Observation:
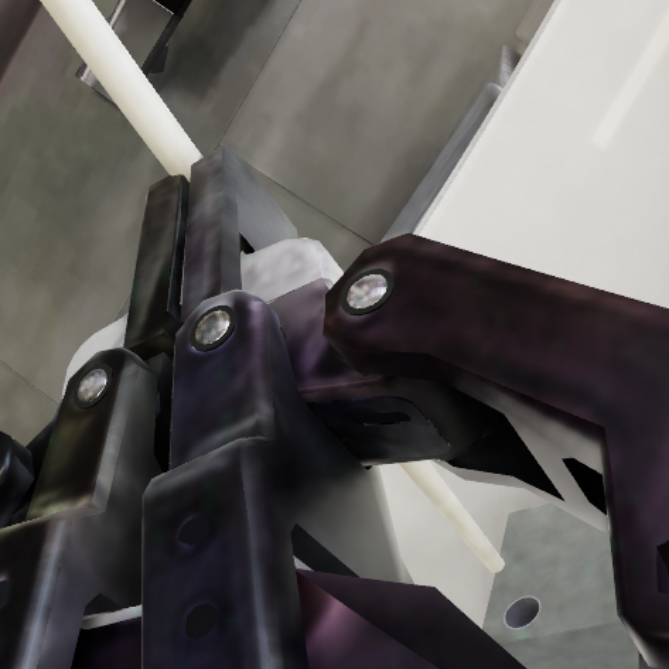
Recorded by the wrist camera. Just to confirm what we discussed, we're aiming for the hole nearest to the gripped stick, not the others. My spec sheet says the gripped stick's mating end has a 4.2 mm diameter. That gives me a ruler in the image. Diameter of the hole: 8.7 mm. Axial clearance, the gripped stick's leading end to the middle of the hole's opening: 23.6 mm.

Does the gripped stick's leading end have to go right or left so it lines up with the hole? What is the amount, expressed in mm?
2.3 mm left
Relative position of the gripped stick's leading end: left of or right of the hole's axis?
right
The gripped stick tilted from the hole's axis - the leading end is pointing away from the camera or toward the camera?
away
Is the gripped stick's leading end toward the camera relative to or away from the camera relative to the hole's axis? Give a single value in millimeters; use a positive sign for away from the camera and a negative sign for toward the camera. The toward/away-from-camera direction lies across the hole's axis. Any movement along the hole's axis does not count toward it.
-7.2
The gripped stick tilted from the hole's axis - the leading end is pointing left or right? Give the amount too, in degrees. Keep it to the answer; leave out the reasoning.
0°
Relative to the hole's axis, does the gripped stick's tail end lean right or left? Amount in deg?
0°
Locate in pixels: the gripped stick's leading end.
[498, 567]
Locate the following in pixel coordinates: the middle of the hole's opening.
[522, 612]
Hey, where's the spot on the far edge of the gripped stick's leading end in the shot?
[494, 562]
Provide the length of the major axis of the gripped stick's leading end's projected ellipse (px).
17
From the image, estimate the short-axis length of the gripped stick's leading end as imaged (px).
12
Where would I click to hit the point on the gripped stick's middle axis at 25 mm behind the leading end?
[449, 506]
